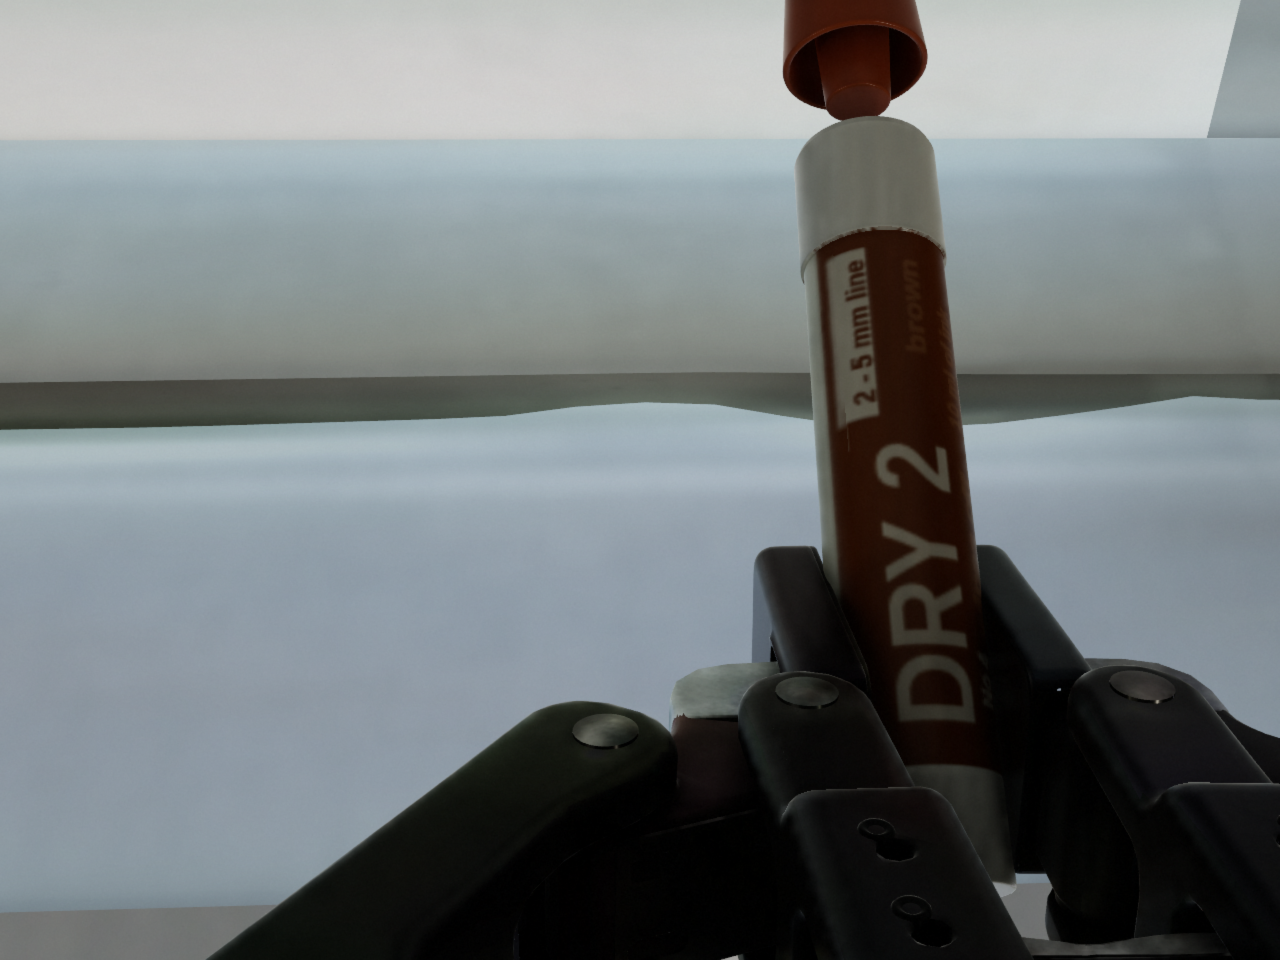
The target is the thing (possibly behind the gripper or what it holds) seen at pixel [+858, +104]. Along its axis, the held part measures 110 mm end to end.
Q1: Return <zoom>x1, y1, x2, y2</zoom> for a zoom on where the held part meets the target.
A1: <zoom>720, 10, 1100, 390</zoom>
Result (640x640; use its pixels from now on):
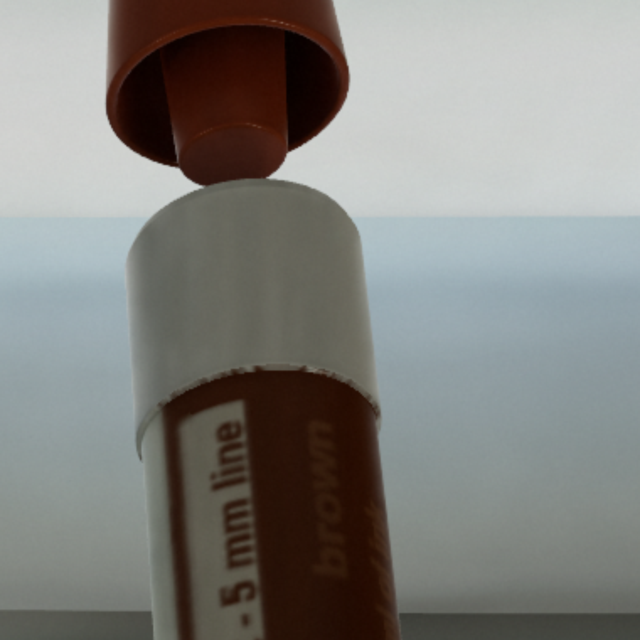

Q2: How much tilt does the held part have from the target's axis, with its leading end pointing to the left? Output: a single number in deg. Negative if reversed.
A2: -0.2

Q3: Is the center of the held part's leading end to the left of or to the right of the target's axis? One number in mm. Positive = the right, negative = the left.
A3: -0.1

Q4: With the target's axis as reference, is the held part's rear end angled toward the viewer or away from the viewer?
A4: toward
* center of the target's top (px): (233, 158)
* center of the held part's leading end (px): (241, 249)
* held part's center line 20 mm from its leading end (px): (263, 474)
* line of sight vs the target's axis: 55.3°
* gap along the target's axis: 8.2 mm
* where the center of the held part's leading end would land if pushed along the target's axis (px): (231, 158)
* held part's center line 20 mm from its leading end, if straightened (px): (265, 485)
